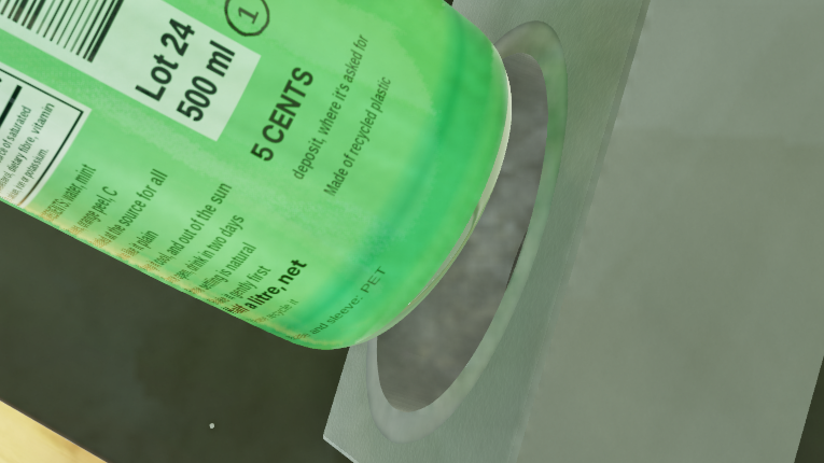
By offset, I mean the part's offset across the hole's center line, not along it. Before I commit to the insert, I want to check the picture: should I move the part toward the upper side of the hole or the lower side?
Move it toward the lower side in the picture.
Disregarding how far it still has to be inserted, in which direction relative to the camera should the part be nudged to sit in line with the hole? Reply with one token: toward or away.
toward
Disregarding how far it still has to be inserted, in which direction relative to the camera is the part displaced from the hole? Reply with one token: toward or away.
away
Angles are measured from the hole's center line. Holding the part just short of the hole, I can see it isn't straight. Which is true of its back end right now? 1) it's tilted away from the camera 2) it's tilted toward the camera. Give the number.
2
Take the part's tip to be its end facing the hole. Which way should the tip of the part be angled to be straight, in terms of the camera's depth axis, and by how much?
Toward the camera, 10.0°
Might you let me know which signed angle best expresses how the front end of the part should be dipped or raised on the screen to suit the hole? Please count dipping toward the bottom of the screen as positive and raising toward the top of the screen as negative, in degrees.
-10.3°
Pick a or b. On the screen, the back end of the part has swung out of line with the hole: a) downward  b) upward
b
